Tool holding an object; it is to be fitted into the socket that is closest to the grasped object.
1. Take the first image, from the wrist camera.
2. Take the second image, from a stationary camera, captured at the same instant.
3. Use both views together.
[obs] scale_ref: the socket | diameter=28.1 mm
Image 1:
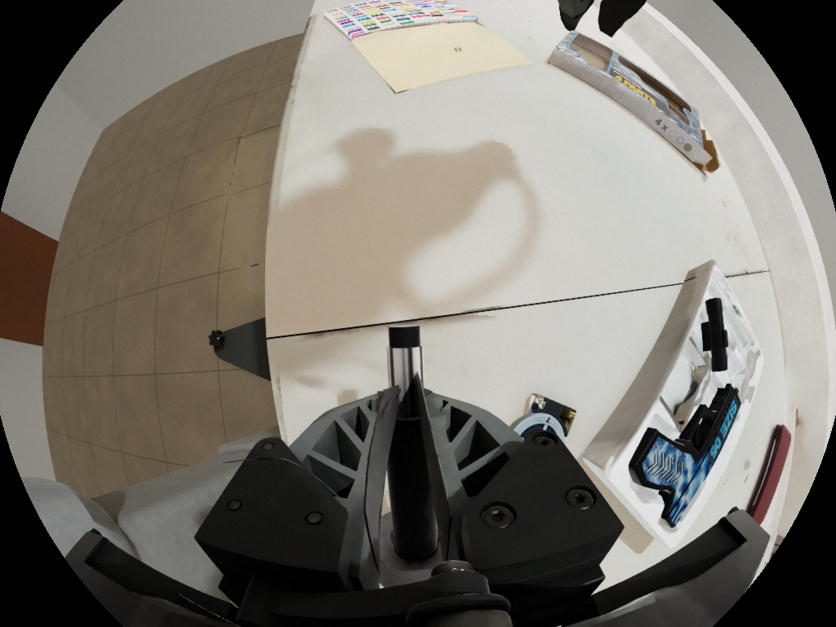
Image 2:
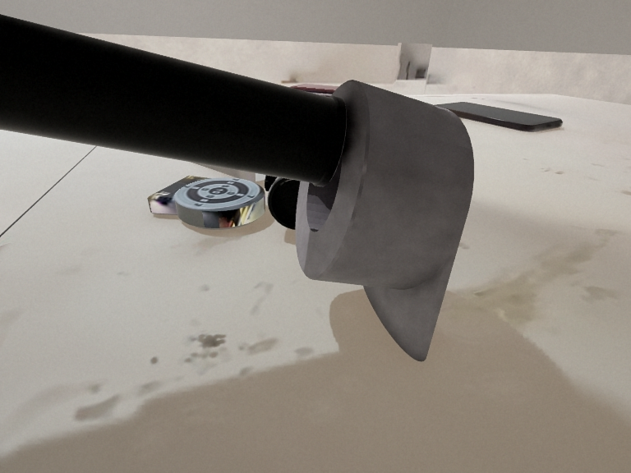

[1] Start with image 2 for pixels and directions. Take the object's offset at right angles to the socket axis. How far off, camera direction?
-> 3 mm too close to the camera.
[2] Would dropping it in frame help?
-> Yes
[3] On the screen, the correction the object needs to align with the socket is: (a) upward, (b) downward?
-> (b) downward
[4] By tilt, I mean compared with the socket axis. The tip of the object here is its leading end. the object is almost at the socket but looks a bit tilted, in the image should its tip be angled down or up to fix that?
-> its tip should be angled down.
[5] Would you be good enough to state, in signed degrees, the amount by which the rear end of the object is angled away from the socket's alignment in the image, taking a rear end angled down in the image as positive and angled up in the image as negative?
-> +2°
